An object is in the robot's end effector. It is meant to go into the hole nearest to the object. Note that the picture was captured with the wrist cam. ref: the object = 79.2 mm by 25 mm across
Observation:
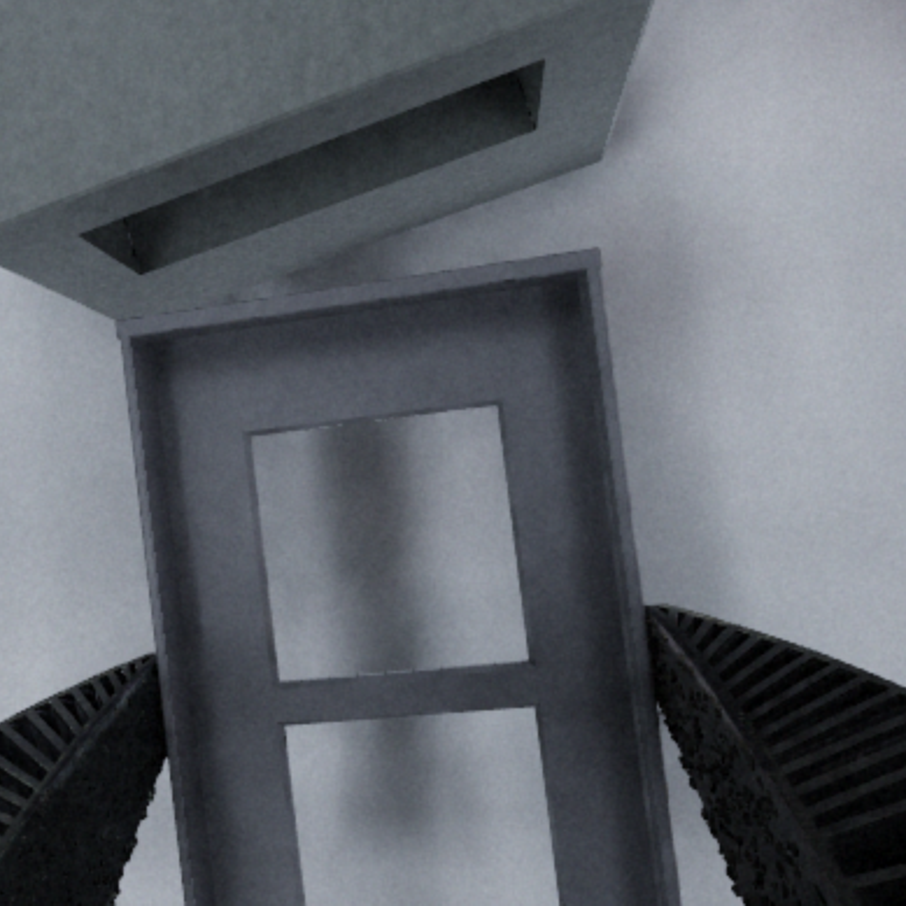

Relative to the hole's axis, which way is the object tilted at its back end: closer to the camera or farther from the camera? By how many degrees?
farther, 4°
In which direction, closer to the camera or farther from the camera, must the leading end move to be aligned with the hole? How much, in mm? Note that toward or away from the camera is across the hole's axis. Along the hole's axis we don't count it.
farther, 0.1 mm
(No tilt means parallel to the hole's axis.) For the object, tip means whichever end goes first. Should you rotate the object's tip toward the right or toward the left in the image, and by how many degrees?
Toward the left, 11°
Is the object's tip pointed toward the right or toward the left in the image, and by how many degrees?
Toward the right, 11°
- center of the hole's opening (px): (318, 179)
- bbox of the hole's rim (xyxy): [77, 58, 545, 275]
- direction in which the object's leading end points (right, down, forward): [-0.12, -0.99, 0.03]
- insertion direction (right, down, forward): [-0.30, -0.95, 0.11]
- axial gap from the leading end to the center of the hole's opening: 22.7 mm
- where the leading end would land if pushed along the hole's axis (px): (320, 179)
